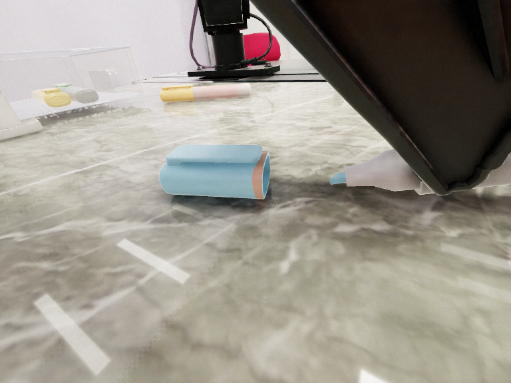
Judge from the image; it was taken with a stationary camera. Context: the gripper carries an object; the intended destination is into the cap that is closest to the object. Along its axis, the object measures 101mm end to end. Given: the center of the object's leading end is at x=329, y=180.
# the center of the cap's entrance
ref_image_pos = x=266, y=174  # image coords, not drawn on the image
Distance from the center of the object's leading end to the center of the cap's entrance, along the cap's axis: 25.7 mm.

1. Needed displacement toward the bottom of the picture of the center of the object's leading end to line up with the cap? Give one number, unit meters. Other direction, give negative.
-0.0016
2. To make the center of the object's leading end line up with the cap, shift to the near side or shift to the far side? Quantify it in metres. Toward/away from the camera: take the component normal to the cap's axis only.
Hard to tell from this view: probably between 0.0120 m to the near side and 0.0010 m to the far side. I'd look again from closer, or from another side.
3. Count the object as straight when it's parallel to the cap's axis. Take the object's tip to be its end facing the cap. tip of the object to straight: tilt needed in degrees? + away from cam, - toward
-11°
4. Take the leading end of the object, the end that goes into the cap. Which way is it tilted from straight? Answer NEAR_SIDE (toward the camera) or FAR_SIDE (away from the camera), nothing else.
FAR_SIDE
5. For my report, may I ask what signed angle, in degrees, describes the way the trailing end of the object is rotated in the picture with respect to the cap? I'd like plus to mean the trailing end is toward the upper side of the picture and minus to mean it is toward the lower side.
+11°
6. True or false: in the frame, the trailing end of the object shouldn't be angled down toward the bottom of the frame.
False
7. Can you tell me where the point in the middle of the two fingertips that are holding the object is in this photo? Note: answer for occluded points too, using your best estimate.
x=486, y=145
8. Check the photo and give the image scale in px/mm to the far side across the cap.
0.3
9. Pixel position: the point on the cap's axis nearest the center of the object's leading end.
x=330, y=176
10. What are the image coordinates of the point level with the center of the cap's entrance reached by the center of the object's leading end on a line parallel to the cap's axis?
x=267, y=178
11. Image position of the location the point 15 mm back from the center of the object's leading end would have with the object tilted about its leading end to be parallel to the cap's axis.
x=369, y=181
